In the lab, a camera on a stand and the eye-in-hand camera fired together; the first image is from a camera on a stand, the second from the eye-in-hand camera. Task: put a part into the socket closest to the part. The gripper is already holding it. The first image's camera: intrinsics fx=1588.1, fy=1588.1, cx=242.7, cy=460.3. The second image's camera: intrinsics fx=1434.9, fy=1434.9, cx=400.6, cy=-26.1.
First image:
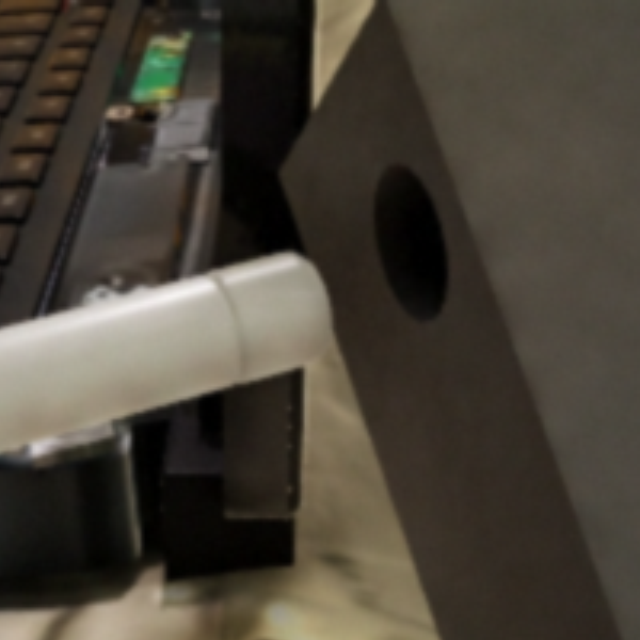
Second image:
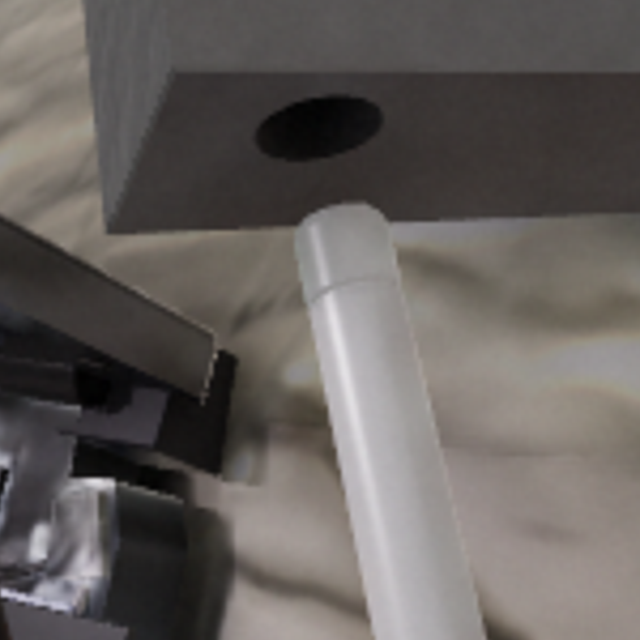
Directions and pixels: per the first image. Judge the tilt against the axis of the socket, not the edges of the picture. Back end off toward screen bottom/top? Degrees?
Toward screen bottom, 2°

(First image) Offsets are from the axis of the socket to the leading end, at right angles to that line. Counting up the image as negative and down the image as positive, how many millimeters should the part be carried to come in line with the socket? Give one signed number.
-3.2 mm

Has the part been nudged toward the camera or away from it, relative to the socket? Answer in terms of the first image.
Away from it
